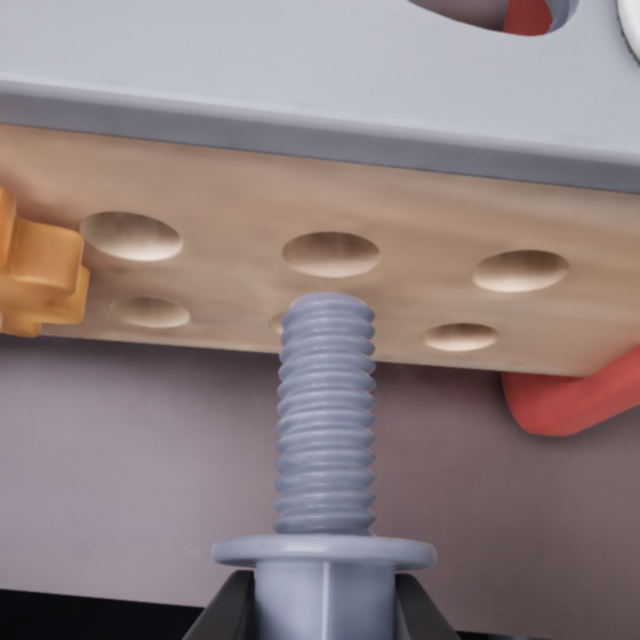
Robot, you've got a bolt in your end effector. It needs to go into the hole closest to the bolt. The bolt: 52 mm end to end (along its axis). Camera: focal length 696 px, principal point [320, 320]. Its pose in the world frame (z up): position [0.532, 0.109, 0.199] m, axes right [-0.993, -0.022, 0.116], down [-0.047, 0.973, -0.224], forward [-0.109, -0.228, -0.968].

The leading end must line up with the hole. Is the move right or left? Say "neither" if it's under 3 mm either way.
neither
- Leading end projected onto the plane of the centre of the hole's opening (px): [332, 251]
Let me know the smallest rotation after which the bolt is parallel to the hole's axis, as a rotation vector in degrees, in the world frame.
[0, 0, -1]
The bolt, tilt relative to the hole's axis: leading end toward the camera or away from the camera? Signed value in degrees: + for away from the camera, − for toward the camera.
0
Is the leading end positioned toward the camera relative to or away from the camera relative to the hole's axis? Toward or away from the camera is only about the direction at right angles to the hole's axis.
Toward
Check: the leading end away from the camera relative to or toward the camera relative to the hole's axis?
Toward
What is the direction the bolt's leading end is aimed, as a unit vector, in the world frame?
[-0.02, -0.99, -0.16]
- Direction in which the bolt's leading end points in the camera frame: [0.02, -0.92, 0.38]
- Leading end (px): [330, 306]
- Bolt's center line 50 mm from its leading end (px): [325, 628]
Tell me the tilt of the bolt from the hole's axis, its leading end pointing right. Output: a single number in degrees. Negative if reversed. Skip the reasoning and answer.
-1
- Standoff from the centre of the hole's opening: 10.7 mm
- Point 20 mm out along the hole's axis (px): [327, 361]
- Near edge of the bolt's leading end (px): [331, 289]
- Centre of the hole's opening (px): [331, 255]
